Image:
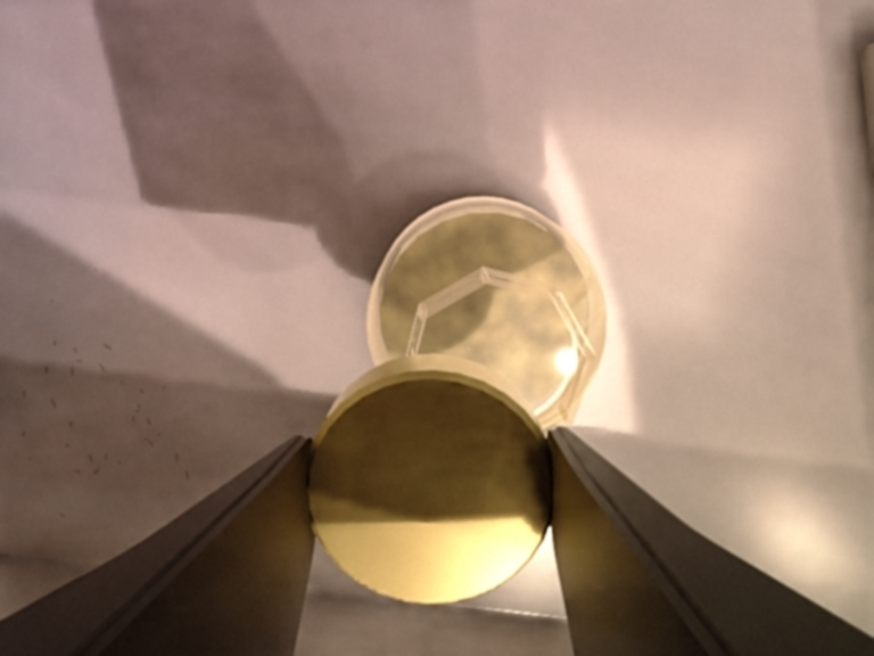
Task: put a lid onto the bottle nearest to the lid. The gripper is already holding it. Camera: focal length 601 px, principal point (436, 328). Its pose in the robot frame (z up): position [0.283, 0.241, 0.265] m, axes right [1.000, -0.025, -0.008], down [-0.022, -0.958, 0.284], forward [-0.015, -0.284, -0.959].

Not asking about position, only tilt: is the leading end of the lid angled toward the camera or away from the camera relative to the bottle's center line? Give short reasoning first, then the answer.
If it were straight, the lid would be seen about 29° from end-on
It's seen about 25° from end-on
Its tail end leans 29 - 25 = 4° toward the camera, so its leading end points away from the camera
Answer: Away
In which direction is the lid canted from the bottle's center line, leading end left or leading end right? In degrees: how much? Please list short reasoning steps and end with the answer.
Leading end at (431, 465)
10 mm back along its center line: (429, 495)
If it were straight, that would be at (430, 500)
The difference has a component of 0.2 px left
At about 6.92 px/mm, that's 0.2 / 6.92 = 0.0 mm
Its tail end leans asin(0.0 / 10) = 0° that way
Answer: 0°
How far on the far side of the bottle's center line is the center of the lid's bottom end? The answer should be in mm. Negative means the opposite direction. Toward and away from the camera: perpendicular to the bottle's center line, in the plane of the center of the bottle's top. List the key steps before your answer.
Leading end at (431, 465), bottle at (497, 370)
Gap along the axis ≈ 4.3 mm
Pushed straight on, it lands at (432, 452)
Its miss has a component of 76.6 px away from the camera
Scale that way ≈ 5.62 px/mm
Offset = 76.6 / 5.62 = 13.6 mm
Answer: 13.6
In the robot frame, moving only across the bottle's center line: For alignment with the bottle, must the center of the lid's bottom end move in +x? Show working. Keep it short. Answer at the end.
Move right ≈ 11.9 mm, along [1.00, 0.07, 0.00]
Move away from the camera ≈ -13.6 mm, along [0.07, -1.00, 0.00]
x: 11.9 × 1.0 + -13.6 × 0.07 = 10.9 mm
Answer: Yes
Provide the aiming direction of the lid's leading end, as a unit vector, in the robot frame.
[0.01, -0.08, -1.00]
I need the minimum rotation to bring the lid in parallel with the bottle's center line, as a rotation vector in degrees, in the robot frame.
[4, 0, 0]
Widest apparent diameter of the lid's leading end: 230 px
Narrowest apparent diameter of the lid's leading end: 213 px
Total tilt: 4°
